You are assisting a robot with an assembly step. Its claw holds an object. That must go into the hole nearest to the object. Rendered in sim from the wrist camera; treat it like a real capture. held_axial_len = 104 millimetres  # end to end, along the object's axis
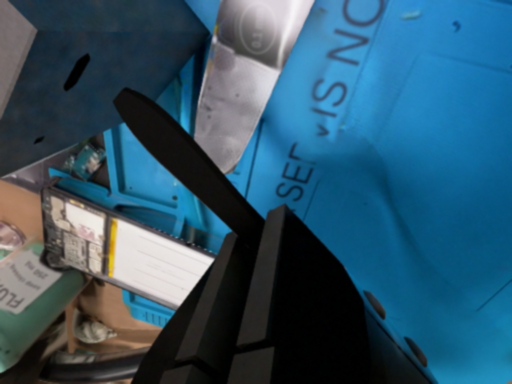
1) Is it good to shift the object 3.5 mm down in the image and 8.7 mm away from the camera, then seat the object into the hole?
No. Swing the object's rear end 4 deg toward the camera, pivoting on its leading end. Then make that move, and push it straight in.
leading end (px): (120, 94)
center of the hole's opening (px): (76, 73)
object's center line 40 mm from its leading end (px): (239, 216)
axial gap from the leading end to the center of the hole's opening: 11.9 mm
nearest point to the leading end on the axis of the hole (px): (116, 112)
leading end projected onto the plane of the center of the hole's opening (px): (74, 48)
